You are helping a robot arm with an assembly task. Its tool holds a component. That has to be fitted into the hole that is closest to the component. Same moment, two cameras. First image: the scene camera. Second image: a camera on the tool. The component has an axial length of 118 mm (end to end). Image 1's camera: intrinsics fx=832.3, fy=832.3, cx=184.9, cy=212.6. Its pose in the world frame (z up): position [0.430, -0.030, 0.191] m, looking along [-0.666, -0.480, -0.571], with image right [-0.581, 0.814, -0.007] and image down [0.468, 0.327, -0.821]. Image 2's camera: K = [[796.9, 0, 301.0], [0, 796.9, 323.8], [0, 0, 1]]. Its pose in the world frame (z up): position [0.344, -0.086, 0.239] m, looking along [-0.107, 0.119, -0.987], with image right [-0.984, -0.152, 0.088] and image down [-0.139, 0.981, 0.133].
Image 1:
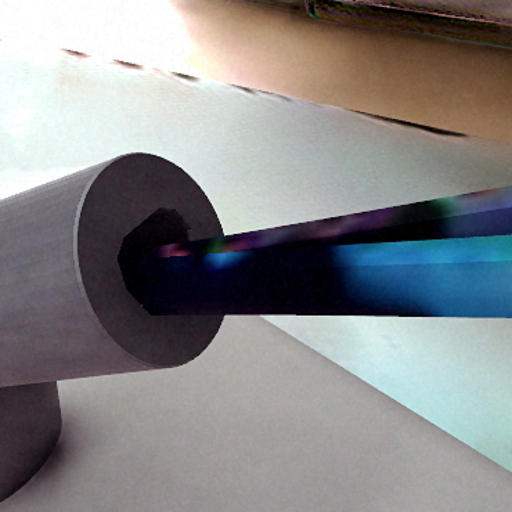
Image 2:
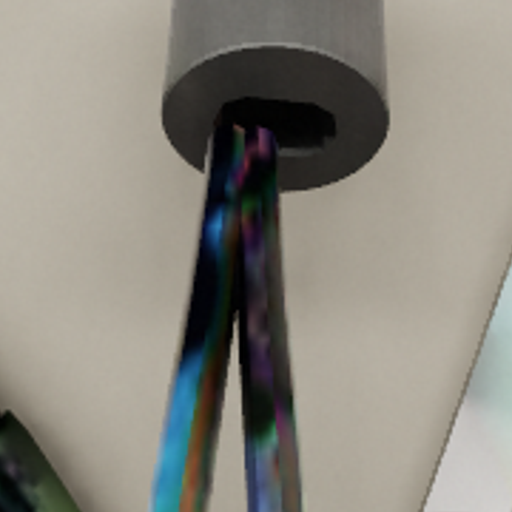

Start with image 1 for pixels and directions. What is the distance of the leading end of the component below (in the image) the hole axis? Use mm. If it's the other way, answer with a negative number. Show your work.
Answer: Leading end at (156, 281), hole at (160, 257)
Gap along the axis ≈ 1.8 mm
Pushed straight in, it lands at (149, 282)
Its miss has a component of 22.2 px down in the image
Scale that way ≈ 5.73 px/mm
Offset = 22.2 / 5.73 = 3.9 mm
=> 3.9
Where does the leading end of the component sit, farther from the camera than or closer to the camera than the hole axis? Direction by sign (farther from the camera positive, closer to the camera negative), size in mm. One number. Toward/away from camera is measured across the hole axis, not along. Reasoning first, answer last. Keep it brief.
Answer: Image 1: leading end at (156, 281), hole at (160, 257)
Image 2: leading end at (243, 141), hole at (275, 128)
Let g be the gap along the axis, d the offset away from image 1's camera, and s the offset downward in image 1
s ≈ 3.9 mm
In image 1 it looks -1.6 mm out along the axis: 0.72 g + 0.69 d - 0.01 s = -1.6
In image 2 it looks -5.5 mm across the axis (right is positive): 0.88 d - 0.47 s = -5.5
Solving: g = 1.8 mm, d = -4.2 mm
=> -4.2
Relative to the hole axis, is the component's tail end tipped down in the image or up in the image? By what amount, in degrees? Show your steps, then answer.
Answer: Leading end at (156, 281)
50 mm back along its center line: (436, 254)
If it were straight, that would be at (423, 224)
The difference has a component of 32.7 px down in the image
At about 7.57 px/mm, that's 32.7 / 7.57 = 4.3 mm
Its tail end leans asin(4.3 / 50) = 5° that way, so its leading end points up in the image
=> 5° down
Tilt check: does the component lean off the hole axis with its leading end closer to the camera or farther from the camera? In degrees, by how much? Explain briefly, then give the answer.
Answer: If it were straight, the component would be seen about 46° from end-on
It's seen about 49° from end-on
Its tail end leans 49 - 46 = 3° farther from the camera, so its leading end points closer to the camera
=> 3° closer
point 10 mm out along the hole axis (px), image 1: (202, 247)
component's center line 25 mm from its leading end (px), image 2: (237, 277)
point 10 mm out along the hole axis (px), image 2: (274, 177)
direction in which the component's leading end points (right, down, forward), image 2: [0.01, -0.94, 0.33]
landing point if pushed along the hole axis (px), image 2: (243, 133)
